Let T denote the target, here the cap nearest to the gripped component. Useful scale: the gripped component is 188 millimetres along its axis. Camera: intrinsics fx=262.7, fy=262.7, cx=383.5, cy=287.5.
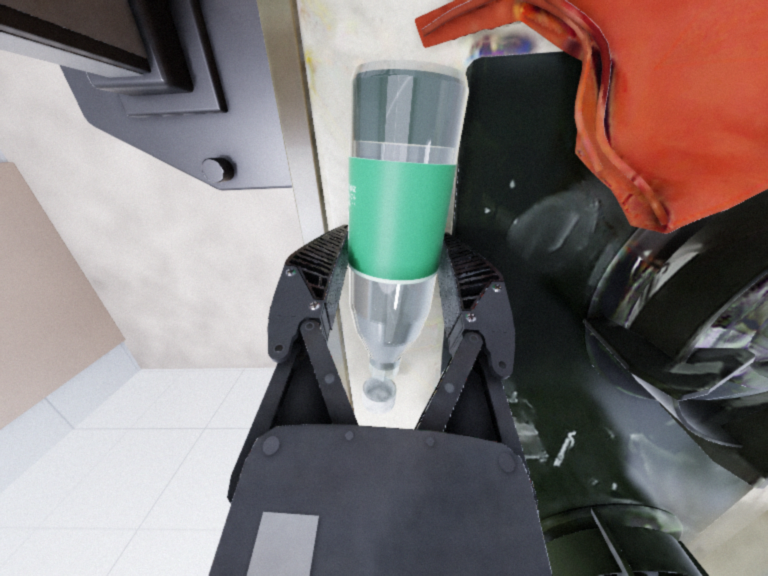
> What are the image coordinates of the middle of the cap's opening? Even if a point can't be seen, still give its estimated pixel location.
[379, 387]
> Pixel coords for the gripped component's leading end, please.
[383, 370]
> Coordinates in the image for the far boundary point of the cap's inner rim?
[380, 376]
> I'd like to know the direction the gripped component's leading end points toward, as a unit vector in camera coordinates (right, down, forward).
[-0.07, 0.88, 0.47]
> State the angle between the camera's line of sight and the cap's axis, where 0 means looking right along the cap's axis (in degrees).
41°
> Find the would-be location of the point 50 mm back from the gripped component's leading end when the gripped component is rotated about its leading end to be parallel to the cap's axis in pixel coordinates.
[388, 318]
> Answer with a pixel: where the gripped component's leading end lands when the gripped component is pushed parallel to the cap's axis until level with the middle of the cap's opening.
[382, 387]
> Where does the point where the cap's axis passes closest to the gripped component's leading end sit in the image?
[381, 370]
